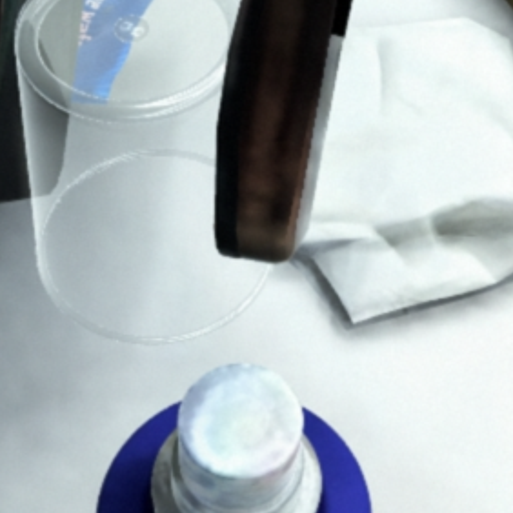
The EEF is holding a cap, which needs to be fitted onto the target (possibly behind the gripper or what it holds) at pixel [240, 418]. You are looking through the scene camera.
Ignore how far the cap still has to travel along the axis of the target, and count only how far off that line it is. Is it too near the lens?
No
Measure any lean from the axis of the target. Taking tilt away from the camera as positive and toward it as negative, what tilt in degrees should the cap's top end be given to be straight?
-6°
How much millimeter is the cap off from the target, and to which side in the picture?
10 mm to the left
